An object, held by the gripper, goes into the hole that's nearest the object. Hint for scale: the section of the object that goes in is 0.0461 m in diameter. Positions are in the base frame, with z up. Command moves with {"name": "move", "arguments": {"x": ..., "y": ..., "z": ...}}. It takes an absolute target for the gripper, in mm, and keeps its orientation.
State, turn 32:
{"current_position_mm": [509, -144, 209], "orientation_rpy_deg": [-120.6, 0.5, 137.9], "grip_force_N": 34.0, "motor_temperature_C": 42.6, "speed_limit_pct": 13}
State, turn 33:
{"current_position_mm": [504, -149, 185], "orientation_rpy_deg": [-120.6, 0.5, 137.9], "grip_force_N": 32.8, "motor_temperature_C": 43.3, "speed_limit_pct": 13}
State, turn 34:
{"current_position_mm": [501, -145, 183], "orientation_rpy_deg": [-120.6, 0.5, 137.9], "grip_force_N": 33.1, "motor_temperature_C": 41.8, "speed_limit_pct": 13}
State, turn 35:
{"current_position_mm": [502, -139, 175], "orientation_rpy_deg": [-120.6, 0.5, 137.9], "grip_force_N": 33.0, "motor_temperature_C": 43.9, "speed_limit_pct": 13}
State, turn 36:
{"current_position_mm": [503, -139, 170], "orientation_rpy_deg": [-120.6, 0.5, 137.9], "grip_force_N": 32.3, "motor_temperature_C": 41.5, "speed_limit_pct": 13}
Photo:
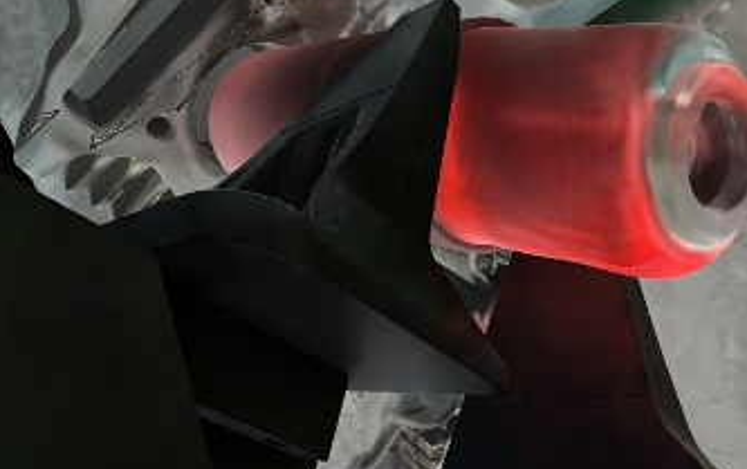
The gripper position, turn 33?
[504, -149, 185]
